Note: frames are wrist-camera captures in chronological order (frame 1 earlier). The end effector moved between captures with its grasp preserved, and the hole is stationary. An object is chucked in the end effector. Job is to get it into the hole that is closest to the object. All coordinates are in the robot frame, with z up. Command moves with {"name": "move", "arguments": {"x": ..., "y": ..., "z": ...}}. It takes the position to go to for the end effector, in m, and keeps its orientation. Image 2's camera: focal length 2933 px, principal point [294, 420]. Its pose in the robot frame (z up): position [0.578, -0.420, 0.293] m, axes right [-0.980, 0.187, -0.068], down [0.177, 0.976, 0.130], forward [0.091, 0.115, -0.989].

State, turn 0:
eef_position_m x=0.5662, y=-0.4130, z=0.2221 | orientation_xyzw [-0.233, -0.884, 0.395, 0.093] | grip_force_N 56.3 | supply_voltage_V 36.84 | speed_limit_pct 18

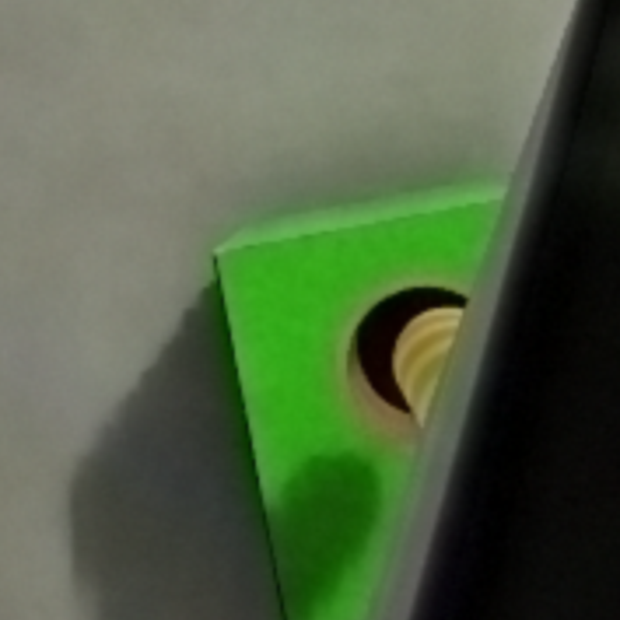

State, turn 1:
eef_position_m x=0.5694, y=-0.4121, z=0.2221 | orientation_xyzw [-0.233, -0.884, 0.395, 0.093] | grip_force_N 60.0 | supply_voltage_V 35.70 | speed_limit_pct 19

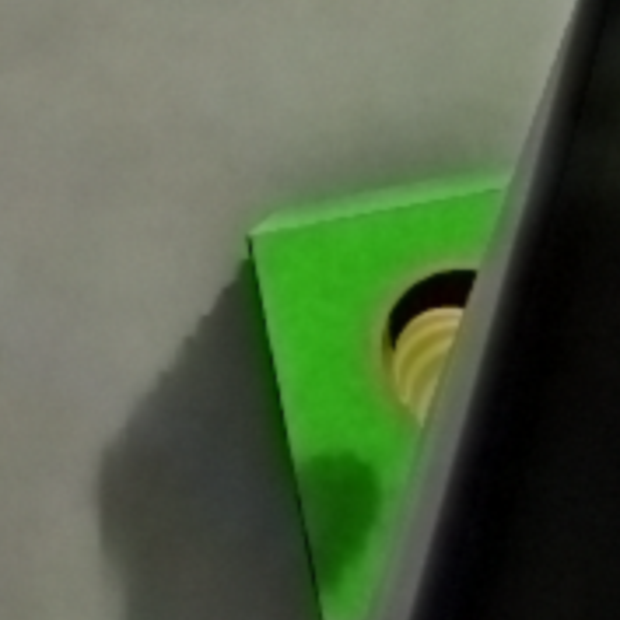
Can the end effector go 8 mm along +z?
{"name": "move", "arguments": {"x": 0.5694, "y": -0.4121, "z": 0.2301}}
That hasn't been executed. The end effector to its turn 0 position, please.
{"name": "move", "arguments": {"x": 0.5662, "y": -0.4130, "z": 0.2221}}
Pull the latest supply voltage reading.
35.70 V
